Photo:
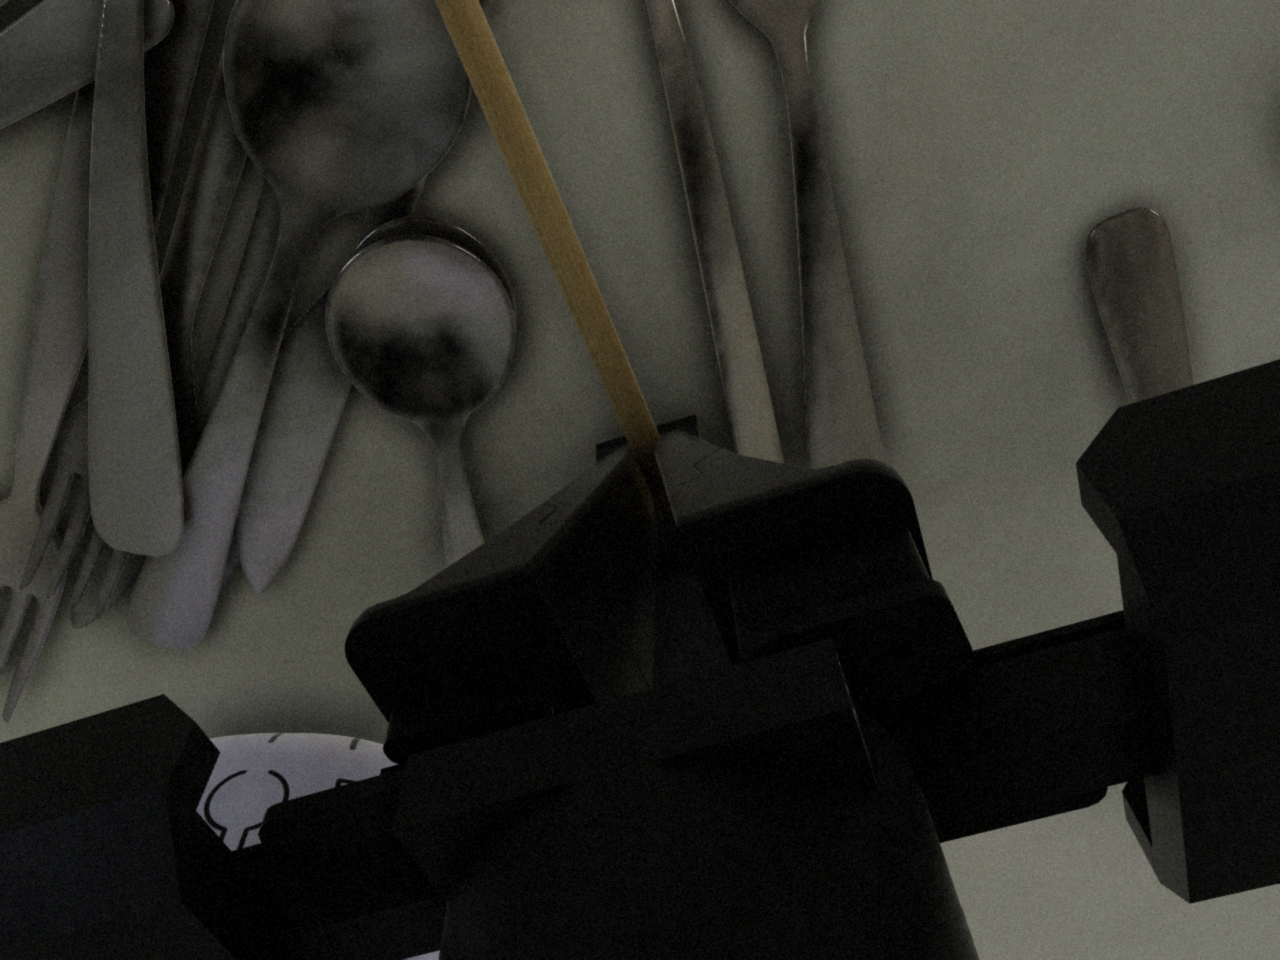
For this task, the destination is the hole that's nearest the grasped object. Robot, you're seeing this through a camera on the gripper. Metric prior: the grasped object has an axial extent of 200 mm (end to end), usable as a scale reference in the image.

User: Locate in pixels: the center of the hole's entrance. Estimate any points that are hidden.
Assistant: (673, 507)

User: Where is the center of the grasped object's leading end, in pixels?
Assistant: (674, 510)

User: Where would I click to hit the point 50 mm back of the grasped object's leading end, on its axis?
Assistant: (587, 305)

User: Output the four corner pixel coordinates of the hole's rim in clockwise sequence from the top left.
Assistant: (654, 502), (690, 492), (693, 513), (655, 524)

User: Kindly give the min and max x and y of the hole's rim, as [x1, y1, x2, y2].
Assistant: [654, 492, 693, 524]

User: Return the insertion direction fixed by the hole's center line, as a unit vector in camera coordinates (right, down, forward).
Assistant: [0.31, 0.80, 0.51]

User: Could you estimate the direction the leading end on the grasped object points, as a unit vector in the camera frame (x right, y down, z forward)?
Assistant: [0.32, 0.73, 0.60]

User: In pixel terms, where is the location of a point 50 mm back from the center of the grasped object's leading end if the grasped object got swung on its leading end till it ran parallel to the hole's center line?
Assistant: (591, 291)

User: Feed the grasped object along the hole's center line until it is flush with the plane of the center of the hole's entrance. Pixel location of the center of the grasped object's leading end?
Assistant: (675, 512)

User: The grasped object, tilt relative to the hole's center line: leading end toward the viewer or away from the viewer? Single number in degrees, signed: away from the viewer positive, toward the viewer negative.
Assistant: 6

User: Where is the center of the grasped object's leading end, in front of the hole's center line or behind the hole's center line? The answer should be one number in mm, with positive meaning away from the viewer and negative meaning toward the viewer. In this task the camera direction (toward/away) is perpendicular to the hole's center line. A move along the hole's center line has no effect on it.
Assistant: -1.7

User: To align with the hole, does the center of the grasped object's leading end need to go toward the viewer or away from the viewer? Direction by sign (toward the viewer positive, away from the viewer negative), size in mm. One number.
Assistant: -1.7

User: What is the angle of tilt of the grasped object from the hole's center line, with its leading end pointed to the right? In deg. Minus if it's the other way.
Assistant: 2

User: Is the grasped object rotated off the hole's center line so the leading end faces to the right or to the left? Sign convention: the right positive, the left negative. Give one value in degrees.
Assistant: 2

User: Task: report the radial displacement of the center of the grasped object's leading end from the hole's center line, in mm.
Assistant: 1.7 mm
